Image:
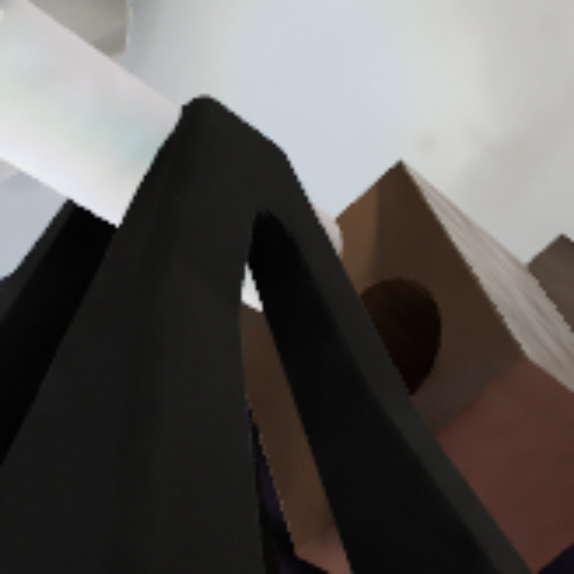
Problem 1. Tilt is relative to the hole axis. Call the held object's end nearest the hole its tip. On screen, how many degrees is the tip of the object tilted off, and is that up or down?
2°, up
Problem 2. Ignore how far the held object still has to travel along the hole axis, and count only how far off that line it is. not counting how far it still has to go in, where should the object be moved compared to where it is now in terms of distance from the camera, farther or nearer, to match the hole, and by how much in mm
farther, 5.7 mm
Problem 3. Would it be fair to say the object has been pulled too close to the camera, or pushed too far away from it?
pulled
